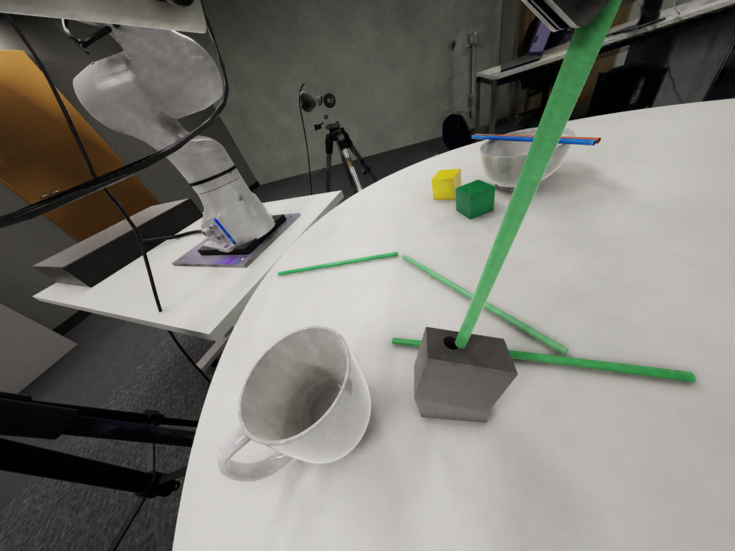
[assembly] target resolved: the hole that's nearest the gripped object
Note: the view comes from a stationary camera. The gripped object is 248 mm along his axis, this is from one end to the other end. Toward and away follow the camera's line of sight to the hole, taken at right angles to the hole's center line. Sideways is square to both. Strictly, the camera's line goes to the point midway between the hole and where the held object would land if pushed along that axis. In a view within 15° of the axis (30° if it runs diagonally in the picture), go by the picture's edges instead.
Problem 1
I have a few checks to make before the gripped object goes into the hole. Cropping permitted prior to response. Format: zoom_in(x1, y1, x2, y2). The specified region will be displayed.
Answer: zoom_in(400, 310, 500, 410)
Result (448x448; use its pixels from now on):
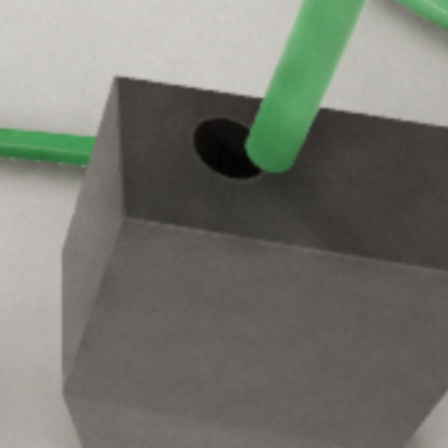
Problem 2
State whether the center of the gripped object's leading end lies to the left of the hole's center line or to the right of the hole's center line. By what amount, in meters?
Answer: 0.006 m right
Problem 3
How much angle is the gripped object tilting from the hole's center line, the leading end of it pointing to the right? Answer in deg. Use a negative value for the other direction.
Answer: +1
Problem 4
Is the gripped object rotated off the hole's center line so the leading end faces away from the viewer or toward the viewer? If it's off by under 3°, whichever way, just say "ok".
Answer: away
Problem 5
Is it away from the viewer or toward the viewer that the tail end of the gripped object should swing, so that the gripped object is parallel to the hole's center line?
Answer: away
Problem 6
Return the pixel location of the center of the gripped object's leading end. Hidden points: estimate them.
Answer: (270, 151)
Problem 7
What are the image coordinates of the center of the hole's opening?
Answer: (229, 147)
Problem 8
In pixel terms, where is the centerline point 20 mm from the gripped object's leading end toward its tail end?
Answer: (300, 79)
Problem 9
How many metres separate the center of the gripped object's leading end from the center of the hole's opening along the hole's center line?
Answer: 0.001 m
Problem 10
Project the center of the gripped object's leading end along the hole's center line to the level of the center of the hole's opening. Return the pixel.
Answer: (267, 156)
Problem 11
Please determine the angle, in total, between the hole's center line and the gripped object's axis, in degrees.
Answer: 8
